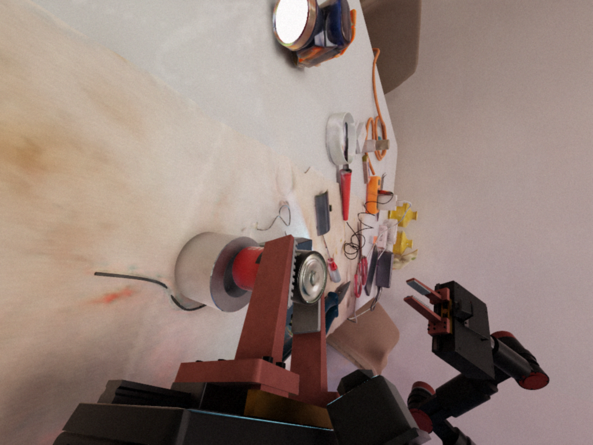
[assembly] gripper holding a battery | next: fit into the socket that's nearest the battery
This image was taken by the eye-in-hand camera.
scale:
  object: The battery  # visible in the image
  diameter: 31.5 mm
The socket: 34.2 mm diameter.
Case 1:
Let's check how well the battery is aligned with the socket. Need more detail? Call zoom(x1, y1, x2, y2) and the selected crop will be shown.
zoom(180, 170, 360, 350)
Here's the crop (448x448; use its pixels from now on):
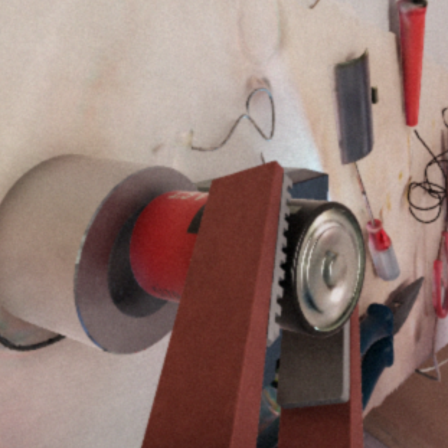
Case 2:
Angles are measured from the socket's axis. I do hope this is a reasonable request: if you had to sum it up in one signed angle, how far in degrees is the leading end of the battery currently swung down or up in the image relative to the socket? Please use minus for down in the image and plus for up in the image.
-2°
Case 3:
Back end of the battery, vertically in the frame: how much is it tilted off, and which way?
2°, up
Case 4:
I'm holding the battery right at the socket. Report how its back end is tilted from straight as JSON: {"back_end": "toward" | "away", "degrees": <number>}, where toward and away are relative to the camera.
{"back_end": "toward", "degrees": 10}
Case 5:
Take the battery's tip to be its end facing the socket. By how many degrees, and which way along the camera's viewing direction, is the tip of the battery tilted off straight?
10° away from the camera
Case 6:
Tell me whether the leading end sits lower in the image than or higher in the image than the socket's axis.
higher
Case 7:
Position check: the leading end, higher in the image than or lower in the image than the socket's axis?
higher
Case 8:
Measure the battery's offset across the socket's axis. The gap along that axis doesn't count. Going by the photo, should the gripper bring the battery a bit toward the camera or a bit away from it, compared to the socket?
A bit toward the camera, 1.6 mm.
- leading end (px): (172, 243)
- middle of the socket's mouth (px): (151, 258)
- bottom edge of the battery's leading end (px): (159, 297)
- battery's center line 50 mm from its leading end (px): (307, 264)
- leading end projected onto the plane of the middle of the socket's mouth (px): (160, 241)
